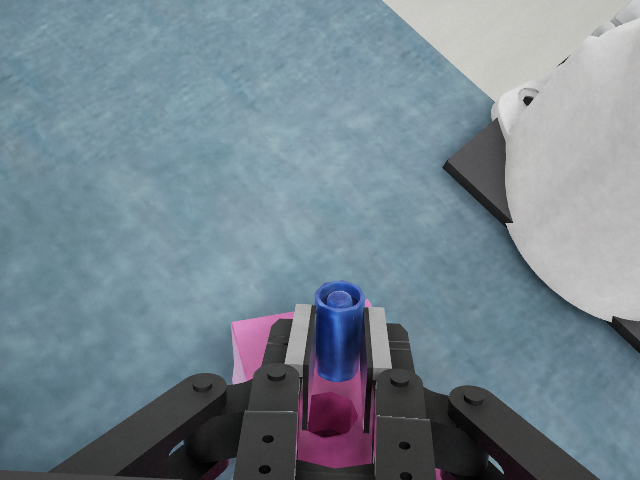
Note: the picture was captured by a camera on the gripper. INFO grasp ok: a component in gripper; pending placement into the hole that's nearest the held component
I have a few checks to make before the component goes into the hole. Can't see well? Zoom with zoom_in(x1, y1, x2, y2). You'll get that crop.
zoom_in(230, 250, 450, 470)
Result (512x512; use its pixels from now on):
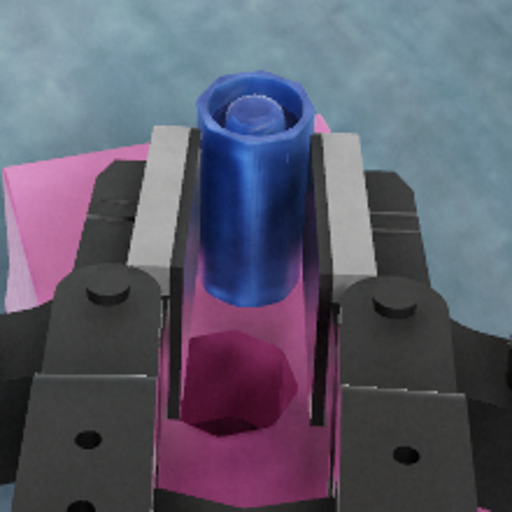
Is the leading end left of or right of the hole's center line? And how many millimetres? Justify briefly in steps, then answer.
Leading end at (248, 271), hole at (226, 381)
Gap along the axis ≈ 11.8 mm
Pushed straight in, it lands at (246, 329)
Its miss has a component of 18.5 px right
Scale that way ≈ 6.71 px/mm
Offset = 18.5 / 6.71 = 2.8 mm
Answer: right, 2.8 mm
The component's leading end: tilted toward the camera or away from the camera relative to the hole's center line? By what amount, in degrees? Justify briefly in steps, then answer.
Leading end at (248, 271)
30 mm back along its center line: (255, 111)
If it were straight, that would be at (253, 107)
The difference has a component of 3.8 px toward the camera
At about 4.35 px/mm, that's 3.8 / 4.35 = 0.9 mm
Its rear end leans asin(0.9 / 30) = 2° that way, so its leading end points away from the camera
Answer: away, 2 degrees
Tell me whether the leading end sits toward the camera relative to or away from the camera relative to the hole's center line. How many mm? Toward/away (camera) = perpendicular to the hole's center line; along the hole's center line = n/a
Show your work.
Leading end at (248, 271), hole at (226, 381)
Gap along the axis ≈ 11.8 mm
Pushed straight in, it lands at (246, 329)
Its miss has a component of 51.9 px away from the camera
Scale that way ≈ 4.95 px/mm
Offset = 51.9 / 4.95 = 10.5 mm
Answer: away, 10.5 mm
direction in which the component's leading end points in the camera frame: [-0.02, 0.84, 0.54]
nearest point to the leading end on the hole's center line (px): (228, 321)
